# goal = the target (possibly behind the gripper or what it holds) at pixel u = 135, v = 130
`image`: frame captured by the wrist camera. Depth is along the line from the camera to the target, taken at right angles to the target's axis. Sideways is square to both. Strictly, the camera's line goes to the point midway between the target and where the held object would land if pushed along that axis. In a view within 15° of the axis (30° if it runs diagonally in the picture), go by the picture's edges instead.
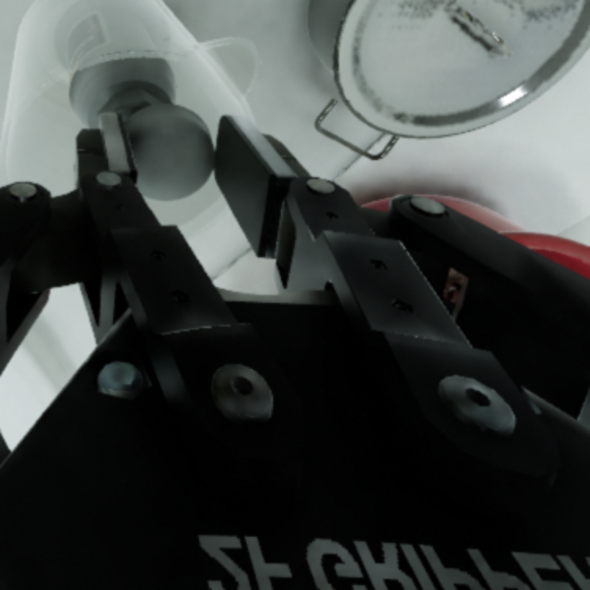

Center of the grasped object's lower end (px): (162, 148)
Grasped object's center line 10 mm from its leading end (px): (169, 164)
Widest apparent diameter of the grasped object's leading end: 98 px
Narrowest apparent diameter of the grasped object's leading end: 86 px
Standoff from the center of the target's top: 14.7 mm
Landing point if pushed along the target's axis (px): (151, 120)
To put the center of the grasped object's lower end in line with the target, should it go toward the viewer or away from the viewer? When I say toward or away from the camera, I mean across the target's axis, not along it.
Away
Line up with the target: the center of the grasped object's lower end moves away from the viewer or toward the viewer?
Away
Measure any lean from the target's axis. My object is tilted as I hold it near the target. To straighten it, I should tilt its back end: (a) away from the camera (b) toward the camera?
a
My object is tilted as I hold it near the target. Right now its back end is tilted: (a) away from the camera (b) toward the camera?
b
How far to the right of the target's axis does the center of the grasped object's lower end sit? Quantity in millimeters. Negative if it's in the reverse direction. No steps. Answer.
6.3
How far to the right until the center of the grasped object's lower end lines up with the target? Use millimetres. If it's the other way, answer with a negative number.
-6.3
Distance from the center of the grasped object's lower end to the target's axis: 6.7 mm
